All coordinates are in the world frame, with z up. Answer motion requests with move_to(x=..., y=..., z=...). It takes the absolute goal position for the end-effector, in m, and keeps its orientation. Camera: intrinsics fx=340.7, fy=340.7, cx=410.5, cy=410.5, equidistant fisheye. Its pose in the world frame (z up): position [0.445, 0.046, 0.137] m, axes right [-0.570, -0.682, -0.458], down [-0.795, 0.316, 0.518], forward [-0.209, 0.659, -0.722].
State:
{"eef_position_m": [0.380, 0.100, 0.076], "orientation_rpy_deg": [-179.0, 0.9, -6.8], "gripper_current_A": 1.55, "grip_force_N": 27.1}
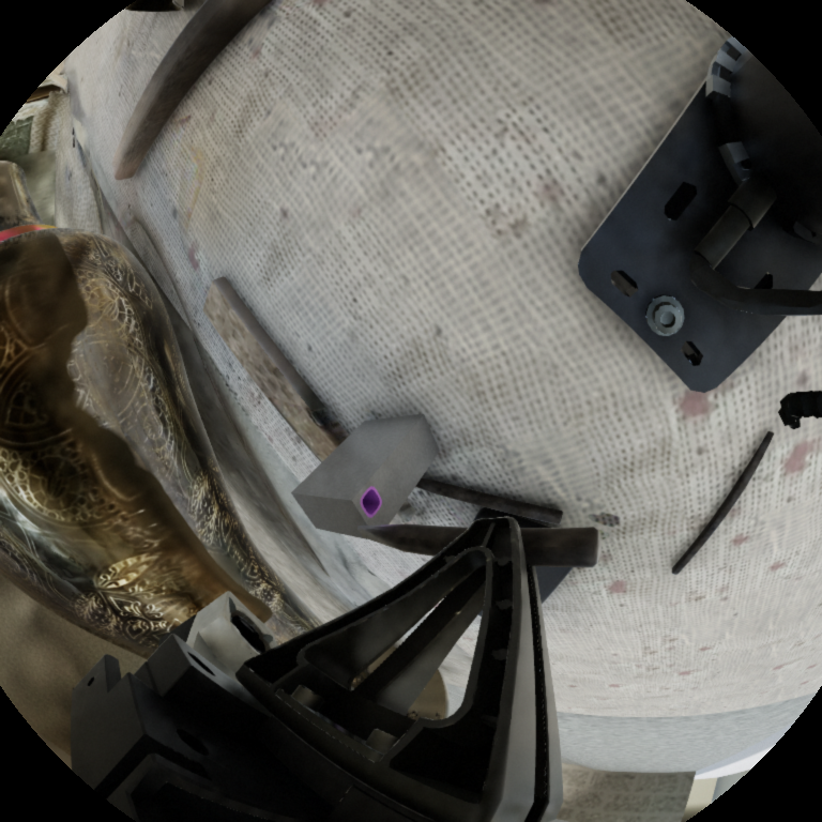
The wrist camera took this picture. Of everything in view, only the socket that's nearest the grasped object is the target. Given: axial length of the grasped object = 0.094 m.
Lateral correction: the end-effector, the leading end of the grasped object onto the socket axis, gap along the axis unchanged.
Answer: move_to(x=0.384, y=0.099, z=0.062)
